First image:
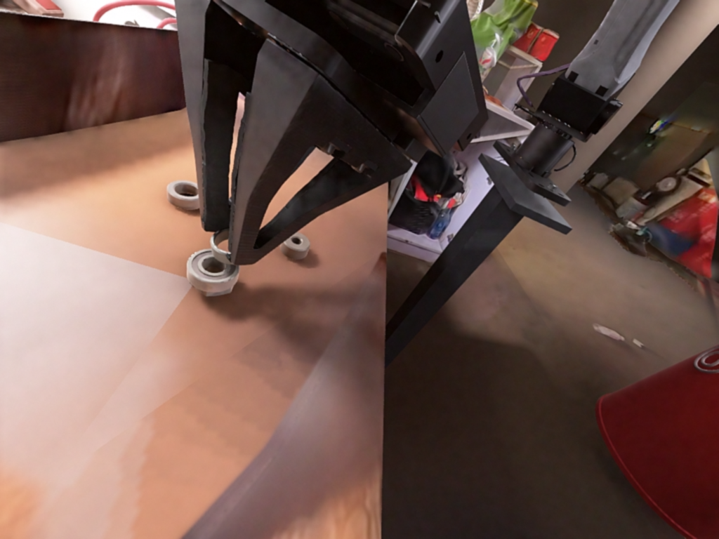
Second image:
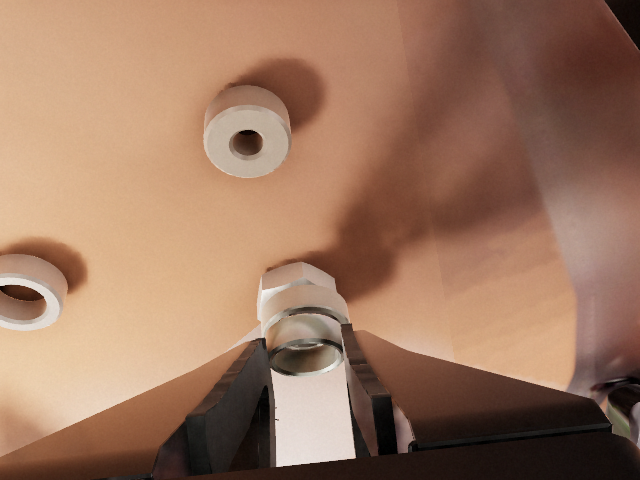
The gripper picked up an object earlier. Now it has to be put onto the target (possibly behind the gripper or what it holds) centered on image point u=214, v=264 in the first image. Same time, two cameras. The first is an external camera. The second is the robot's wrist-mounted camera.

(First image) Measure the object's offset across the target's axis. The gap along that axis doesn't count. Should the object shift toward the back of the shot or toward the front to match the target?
Toward the front

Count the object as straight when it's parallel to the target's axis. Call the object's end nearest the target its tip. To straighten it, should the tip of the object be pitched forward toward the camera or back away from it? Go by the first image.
The tip should be pitched forward toward the camera.

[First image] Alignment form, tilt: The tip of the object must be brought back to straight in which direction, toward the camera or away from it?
The tip must be brought back 5° toward the camera.

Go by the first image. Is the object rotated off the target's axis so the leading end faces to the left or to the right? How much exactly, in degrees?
8° right

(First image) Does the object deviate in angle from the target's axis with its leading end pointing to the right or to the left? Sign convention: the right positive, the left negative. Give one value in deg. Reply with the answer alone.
8

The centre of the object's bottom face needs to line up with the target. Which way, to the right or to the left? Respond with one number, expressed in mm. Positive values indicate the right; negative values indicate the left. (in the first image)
-7.0

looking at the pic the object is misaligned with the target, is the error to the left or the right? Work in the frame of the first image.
to the right
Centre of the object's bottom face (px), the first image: (233, 250)
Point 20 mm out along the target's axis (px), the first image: (217, 230)
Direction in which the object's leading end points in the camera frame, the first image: [-0.26, 0.63, 0.73]
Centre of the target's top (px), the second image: (306, 336)
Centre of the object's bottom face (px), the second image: (304, 332)
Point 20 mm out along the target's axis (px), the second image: (313, 407)
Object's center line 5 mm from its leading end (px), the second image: (305, 352)
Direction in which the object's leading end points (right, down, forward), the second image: [-0.09, -0.79, 0.61]
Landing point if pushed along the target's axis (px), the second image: (302, 313)
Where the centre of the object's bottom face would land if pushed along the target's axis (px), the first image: (231, 259)
